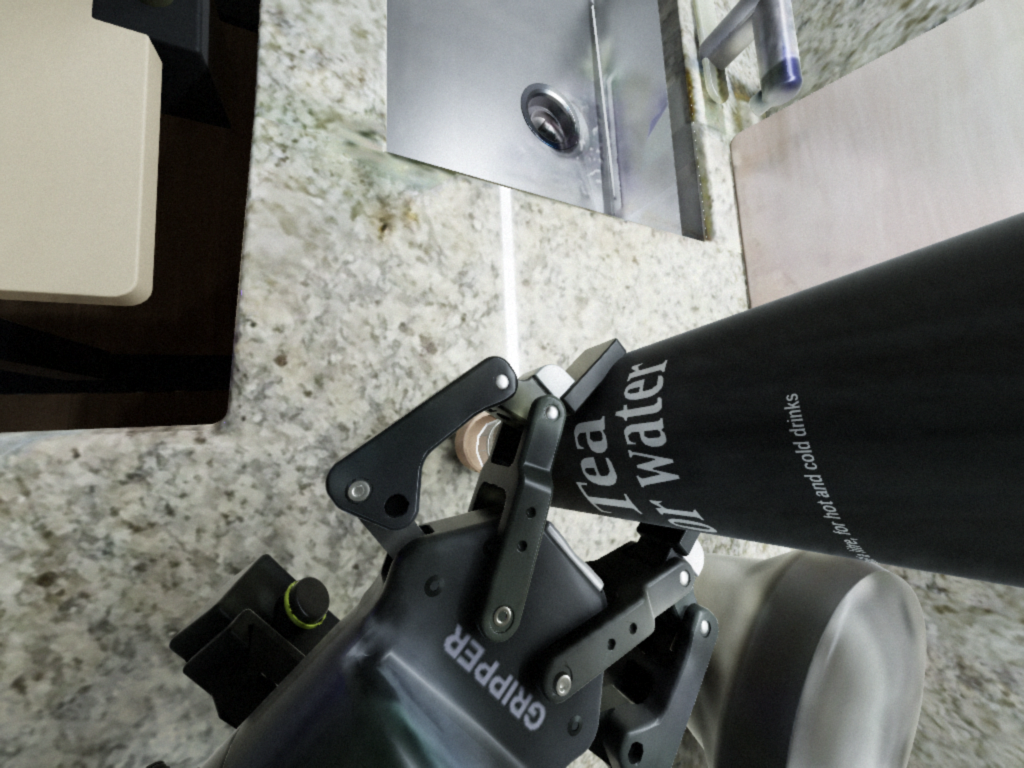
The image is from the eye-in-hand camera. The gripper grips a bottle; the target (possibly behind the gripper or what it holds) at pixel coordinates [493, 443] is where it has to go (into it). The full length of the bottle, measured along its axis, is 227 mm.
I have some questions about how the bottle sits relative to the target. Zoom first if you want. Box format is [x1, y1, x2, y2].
[390, 300, 670, 580]
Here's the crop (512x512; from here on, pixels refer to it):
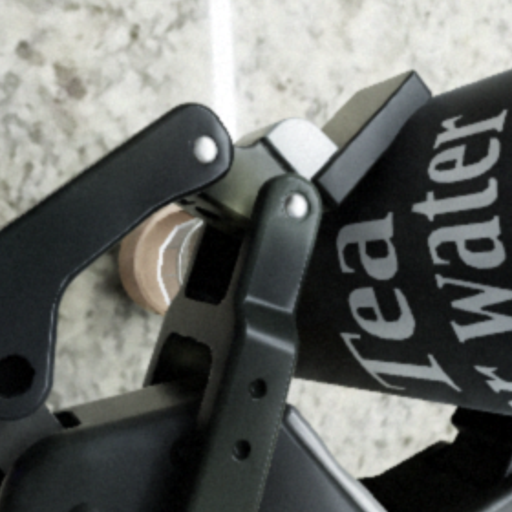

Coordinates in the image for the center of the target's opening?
(189, 261)

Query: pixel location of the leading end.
(204, 269)

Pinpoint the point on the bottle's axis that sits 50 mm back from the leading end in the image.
(279, 262)

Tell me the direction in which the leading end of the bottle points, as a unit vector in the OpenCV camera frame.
[-0.50, 0.20, 0.84]

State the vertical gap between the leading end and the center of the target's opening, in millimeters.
9.1 mm

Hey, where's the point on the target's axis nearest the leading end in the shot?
(198, 262)

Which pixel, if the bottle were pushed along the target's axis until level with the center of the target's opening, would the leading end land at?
(195, 268)

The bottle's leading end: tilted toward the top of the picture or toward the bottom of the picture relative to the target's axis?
Down

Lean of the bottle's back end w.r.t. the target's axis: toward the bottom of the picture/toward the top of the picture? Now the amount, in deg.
Up, 6°

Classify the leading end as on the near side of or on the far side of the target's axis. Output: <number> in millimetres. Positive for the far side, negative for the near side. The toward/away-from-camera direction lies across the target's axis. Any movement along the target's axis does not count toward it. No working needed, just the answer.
2.9

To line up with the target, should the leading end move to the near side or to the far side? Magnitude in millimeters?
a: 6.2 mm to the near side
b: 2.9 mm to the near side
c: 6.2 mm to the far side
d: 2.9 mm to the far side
b

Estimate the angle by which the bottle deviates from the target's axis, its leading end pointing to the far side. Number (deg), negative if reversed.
-5

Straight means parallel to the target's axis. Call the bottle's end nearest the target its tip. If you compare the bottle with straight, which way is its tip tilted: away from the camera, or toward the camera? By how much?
Toward the camera, 5 degrees

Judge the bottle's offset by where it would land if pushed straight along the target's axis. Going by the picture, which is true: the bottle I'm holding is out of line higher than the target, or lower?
lower

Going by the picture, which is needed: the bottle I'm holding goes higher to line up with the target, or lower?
higher
